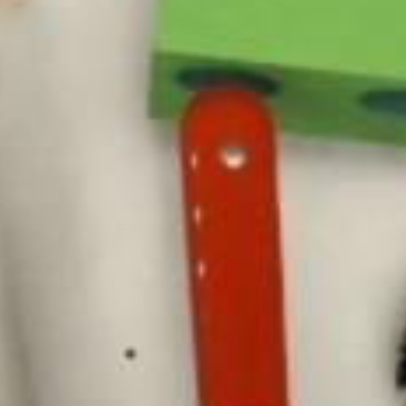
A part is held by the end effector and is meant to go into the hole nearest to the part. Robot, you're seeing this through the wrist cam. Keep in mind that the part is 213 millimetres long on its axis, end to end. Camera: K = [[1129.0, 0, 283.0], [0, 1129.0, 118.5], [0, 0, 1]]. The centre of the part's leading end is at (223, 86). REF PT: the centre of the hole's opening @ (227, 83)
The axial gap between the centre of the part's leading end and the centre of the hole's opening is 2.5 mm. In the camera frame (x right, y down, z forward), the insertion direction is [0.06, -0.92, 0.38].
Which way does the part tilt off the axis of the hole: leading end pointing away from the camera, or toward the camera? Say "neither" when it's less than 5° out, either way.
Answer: neither
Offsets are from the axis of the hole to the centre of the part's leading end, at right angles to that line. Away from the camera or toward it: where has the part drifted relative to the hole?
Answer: Toward it
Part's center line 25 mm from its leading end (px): (230, 206)
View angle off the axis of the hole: 66°
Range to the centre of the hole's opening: 22.7 cm
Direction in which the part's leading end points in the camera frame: [-0.07, -0.92, 0.39]
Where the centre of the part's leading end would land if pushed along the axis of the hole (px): (224, 74)
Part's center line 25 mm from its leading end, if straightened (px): (212, 207)
